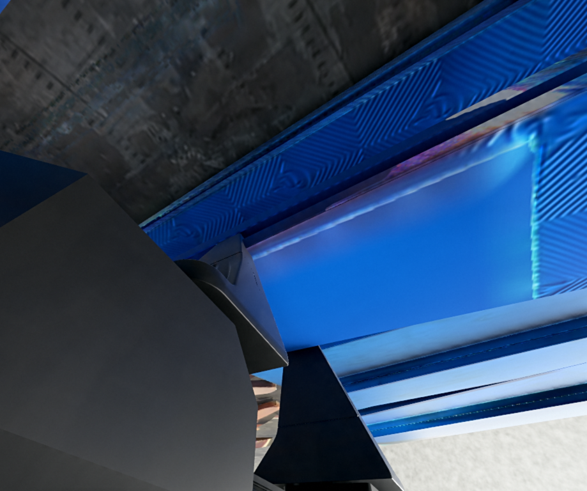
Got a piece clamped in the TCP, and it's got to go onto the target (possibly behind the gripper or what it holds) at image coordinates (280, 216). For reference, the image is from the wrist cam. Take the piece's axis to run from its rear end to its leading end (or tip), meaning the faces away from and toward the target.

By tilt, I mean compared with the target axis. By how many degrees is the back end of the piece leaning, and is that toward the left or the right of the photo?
5°, toward the left.

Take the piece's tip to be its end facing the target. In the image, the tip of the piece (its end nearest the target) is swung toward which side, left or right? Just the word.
right

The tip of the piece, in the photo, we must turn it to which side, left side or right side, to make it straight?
left

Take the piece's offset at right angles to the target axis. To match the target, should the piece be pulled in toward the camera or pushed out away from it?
Pulled in

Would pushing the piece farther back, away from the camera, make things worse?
Yes

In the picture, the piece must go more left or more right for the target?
More right

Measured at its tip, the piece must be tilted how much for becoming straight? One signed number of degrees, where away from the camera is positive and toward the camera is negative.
-5°
